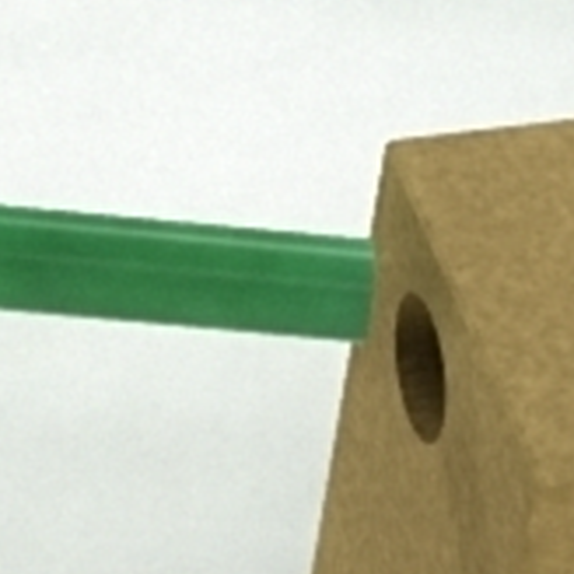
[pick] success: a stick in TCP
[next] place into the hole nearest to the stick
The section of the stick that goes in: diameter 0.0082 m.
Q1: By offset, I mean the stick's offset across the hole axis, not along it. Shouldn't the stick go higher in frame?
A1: No
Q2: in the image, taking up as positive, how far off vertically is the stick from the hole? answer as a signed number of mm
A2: +6 mm
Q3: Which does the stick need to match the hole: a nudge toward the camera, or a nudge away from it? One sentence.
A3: It needs a nudge away from the camera.
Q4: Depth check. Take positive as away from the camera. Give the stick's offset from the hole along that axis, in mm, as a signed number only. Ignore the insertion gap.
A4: -4
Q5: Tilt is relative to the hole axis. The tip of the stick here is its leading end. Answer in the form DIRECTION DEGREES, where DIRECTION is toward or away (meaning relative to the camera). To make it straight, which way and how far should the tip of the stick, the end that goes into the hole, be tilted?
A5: away 10.7
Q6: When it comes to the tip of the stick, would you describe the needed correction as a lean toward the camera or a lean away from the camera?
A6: Away
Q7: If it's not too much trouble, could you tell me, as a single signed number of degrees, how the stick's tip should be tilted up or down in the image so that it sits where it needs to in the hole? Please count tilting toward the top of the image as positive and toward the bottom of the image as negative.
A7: +12.2°
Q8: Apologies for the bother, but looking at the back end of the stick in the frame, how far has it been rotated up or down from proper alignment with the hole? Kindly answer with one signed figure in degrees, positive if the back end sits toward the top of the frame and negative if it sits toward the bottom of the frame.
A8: +12.2°
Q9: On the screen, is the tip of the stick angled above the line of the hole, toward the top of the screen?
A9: No
